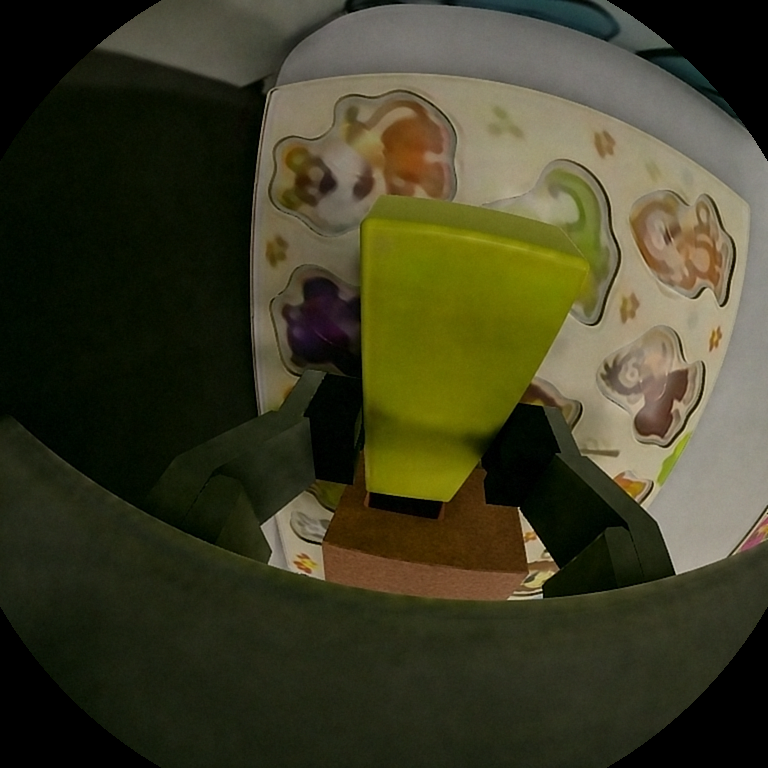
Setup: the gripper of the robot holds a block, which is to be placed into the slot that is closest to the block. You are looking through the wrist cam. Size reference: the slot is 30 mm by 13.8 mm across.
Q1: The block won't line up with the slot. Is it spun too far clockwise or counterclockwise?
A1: It's spun 4° too far counterclockwise.
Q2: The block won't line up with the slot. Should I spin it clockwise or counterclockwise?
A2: Spin it 4° clockwise.
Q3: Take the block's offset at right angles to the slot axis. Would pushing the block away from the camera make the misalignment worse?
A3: No
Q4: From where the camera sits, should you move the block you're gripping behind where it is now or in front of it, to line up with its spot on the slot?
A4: Behind
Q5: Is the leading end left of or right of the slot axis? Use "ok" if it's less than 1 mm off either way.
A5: ok
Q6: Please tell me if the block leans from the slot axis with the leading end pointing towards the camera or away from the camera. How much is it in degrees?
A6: away, 26 degrees
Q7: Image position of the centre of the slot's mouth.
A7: [405, 500]
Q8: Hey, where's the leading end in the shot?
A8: [409, 480]
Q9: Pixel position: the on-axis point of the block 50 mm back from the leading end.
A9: [435, 395]
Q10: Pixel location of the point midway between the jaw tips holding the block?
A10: [431, 409]
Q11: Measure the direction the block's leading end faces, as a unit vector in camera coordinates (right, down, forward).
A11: [-0.04, 0.63, 0.78]
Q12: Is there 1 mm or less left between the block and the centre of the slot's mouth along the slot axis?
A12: no
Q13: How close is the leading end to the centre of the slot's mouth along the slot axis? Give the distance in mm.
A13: 12 mm
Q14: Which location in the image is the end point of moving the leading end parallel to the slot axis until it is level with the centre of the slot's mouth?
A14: [405, 503]
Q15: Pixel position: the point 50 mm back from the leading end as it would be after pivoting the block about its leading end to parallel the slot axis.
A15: [434, 343]
